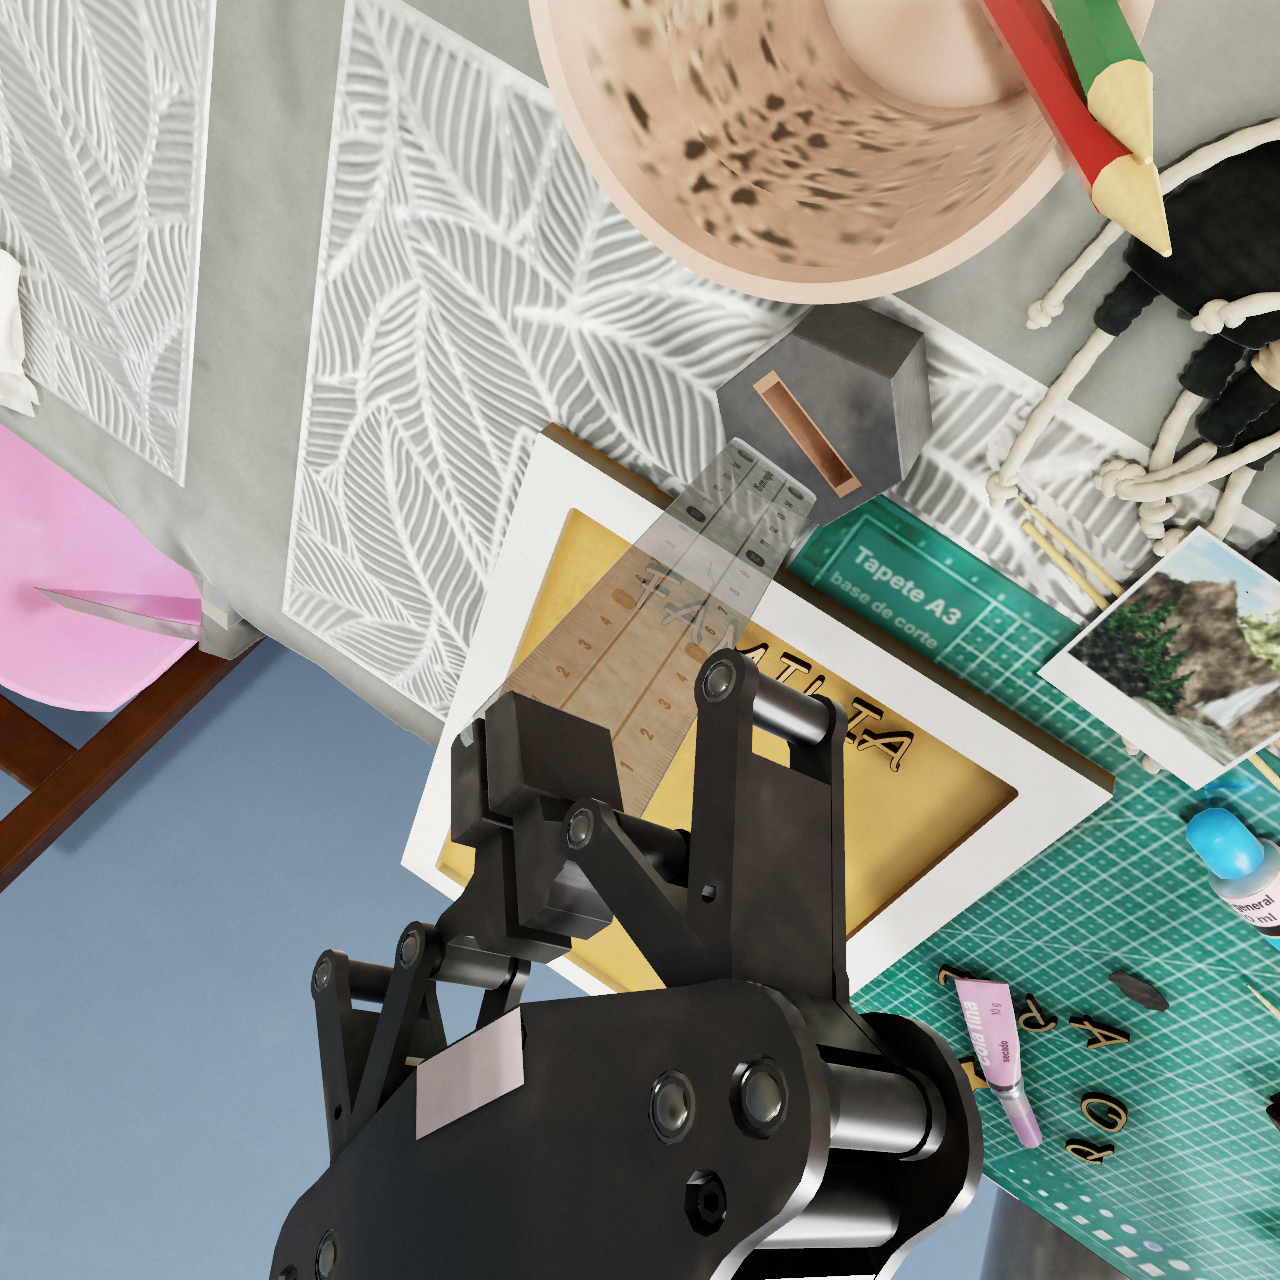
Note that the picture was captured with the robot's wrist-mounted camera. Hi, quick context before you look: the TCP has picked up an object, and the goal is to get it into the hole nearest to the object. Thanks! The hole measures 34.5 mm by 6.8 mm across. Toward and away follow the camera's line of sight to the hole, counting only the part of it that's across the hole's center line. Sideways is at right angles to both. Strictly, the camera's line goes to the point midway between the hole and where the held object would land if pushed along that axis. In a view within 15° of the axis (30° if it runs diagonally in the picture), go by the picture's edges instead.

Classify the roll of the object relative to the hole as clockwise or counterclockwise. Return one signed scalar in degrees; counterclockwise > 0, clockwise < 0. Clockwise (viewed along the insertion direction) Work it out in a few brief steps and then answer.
Across its leading end, its midline runs from (735, 438) to (814, 497)
Matched to the hole, that would run from (745, 428) to (804, 507)
So it's rolled about 17° counterclockwise
So: +17
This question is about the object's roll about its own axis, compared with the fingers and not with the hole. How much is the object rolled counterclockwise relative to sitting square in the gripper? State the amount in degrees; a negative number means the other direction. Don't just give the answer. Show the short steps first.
Across its leading end, its midline runs from (735, 438) to (814, 497)
Square in the fingers, that would run from (742, 431) to (807, 504)
So it's rolled about 12° counterclockwise
So: +12
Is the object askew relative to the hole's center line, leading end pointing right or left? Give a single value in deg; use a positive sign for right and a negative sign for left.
-1
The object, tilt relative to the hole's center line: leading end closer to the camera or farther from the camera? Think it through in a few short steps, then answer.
If it were straight, the object would be seen about 33° from end-on
It's seen about 20° from end-on
Its tail end leans 33 - 20 = 13° closer to the camera, so its leading end points farther from the camera
So: Farther
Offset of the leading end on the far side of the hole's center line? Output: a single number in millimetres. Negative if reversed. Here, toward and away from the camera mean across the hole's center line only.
+11.9
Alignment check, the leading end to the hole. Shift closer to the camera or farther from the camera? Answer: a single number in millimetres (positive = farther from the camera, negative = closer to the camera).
-11.9
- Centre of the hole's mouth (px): (807, 435)
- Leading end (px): (775, 468)
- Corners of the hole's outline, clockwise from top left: (761, 393), (778, 380), (853, 477), (835, 488)
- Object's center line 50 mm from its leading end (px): (733, 526)
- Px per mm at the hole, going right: 3.5
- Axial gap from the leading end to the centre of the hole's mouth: 4.7 mm
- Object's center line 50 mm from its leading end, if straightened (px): (706, 555)
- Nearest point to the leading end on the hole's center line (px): (802, 442)
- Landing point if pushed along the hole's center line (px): (780, 460)
